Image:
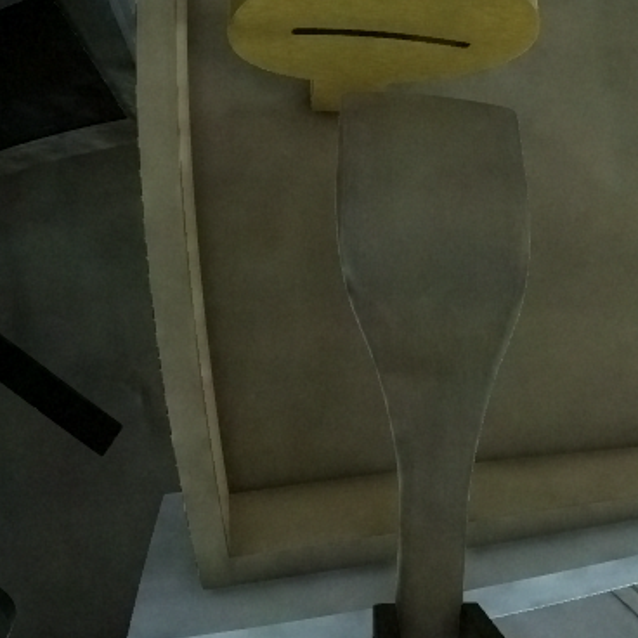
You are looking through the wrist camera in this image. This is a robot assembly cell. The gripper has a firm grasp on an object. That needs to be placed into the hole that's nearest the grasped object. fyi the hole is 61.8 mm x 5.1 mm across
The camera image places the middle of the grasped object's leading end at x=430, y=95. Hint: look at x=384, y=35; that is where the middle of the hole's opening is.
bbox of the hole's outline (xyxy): [290, 28, 472, 48]
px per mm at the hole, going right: 3.0
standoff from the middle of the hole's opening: 24.8 mm
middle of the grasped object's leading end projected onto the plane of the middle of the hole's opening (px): x=425, y=36

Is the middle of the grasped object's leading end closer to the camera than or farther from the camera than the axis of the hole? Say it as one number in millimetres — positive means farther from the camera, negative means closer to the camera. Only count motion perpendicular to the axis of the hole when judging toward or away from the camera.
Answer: 2.0

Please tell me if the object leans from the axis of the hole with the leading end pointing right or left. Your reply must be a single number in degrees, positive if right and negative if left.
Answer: 1

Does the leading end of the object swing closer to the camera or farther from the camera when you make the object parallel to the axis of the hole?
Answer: closer

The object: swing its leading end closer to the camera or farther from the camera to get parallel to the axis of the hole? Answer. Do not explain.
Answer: closer

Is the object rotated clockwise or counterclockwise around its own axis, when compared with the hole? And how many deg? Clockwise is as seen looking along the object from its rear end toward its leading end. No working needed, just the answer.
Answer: 10 degrees counterclockwise

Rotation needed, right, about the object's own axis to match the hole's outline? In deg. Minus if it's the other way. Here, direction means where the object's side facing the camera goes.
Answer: 10
